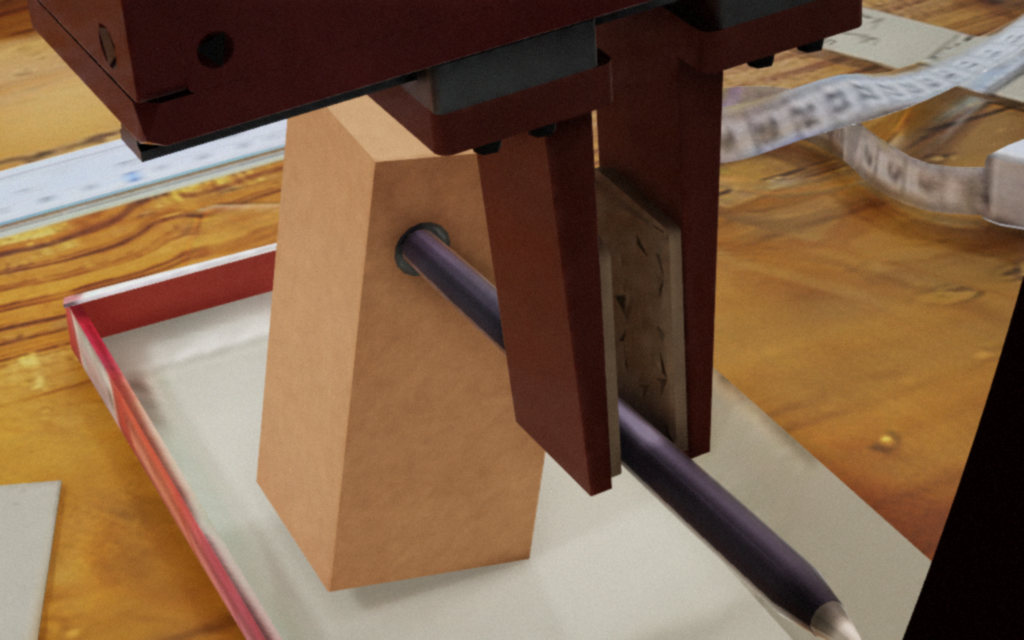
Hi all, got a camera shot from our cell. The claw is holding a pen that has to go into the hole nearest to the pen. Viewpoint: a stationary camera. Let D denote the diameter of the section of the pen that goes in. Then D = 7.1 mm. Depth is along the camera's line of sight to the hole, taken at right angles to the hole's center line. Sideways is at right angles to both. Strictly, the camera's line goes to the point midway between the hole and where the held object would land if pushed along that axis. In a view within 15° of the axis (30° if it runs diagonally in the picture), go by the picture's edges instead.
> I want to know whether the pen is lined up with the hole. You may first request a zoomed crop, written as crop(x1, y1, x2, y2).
crop(320, 150, 500, 330)
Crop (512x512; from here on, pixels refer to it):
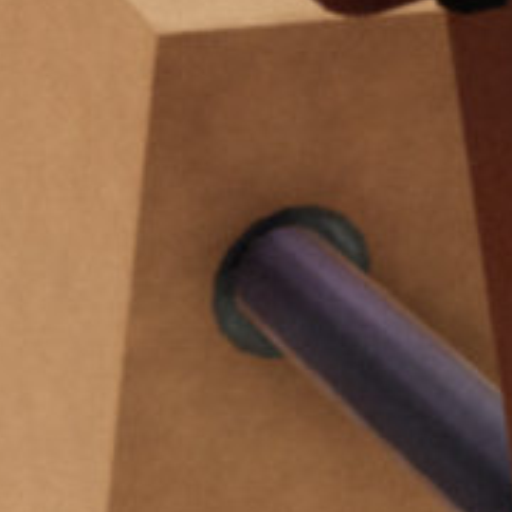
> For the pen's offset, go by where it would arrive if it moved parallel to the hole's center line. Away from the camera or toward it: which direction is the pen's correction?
Away from the camera.
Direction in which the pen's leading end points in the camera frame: [-0.48, -0.43, 0.77]
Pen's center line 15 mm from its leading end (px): (386, 371)
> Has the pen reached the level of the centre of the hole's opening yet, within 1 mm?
Yes
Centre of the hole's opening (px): (291, 282)
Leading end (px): (272, 267)
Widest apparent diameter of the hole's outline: 147 px
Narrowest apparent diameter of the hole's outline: 117 px
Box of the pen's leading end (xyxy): [223, 218, 321, 317]
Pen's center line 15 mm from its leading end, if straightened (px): (373, 383)
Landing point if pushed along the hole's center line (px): (268, 263)
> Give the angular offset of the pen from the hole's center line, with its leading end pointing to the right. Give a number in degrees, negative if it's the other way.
-4
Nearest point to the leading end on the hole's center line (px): (295, 287)
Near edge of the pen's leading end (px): (243, 234)
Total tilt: 4°
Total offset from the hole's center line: 2 mm
